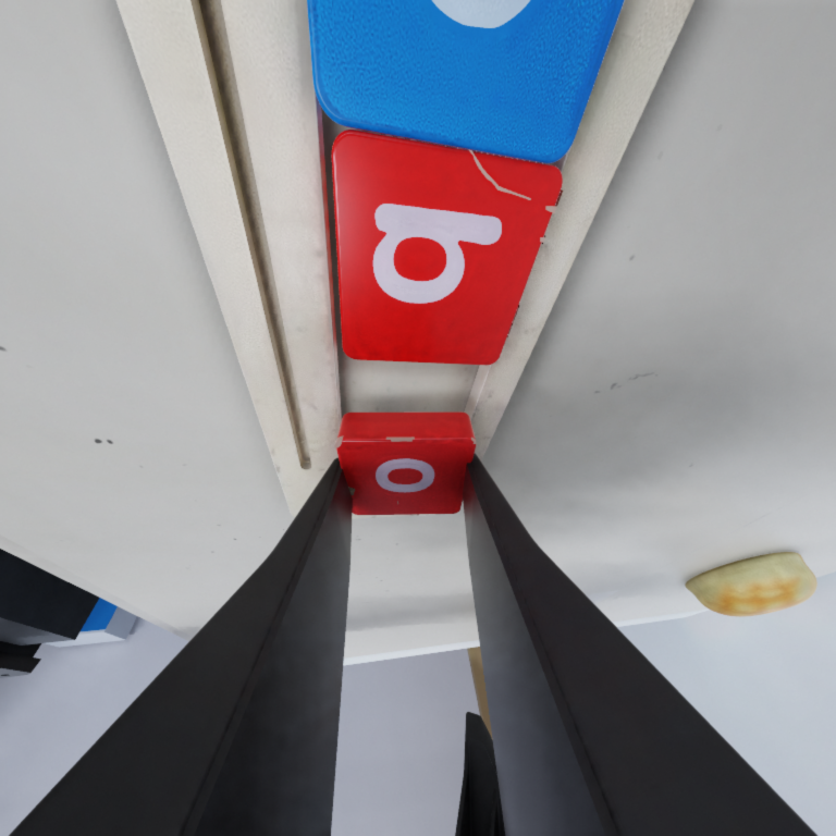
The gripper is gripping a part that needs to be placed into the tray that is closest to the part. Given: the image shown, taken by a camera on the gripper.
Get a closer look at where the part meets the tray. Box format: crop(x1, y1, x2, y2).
crop(230, 190, 640, 600)
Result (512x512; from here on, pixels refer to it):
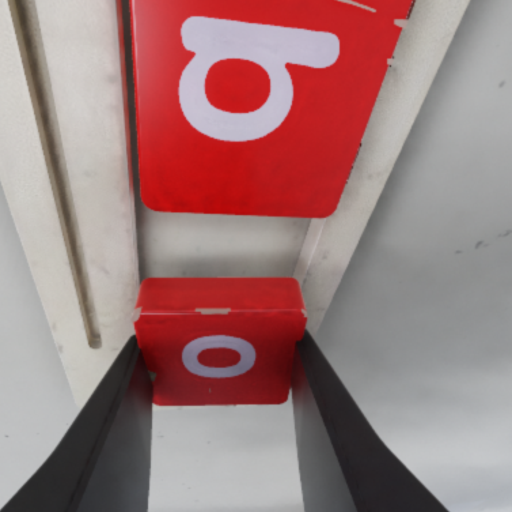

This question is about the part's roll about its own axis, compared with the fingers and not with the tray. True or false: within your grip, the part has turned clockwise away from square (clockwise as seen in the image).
True

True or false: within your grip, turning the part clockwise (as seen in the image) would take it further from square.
True

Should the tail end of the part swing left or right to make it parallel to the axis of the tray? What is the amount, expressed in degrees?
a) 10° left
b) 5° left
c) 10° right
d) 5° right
d

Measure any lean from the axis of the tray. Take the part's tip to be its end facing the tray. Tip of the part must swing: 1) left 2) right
1

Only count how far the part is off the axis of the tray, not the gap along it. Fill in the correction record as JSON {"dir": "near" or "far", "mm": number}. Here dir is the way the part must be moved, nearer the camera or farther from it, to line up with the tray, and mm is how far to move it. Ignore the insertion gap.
{"dir": "far", "mm": 1.6}

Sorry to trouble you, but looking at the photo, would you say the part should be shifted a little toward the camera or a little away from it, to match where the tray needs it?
away

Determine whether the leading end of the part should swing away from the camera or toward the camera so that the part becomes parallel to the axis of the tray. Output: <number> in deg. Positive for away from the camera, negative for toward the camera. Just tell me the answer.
-3

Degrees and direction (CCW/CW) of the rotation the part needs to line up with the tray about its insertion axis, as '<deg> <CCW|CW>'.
6 CW

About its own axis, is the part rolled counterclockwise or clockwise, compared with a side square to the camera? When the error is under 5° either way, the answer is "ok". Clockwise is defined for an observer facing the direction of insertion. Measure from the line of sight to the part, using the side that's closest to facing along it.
ok

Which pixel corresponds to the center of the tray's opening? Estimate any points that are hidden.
(215, 325)

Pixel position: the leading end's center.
(220, 330)

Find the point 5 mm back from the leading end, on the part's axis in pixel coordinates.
(220, 348)

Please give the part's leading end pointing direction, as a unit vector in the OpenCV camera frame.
[-0.04, -0.67, 0.74]

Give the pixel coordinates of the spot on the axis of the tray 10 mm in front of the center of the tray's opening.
(220, 362)

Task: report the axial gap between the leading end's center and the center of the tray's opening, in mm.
2.8 mm

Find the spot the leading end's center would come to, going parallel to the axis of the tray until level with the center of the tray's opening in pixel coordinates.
(218, 320)
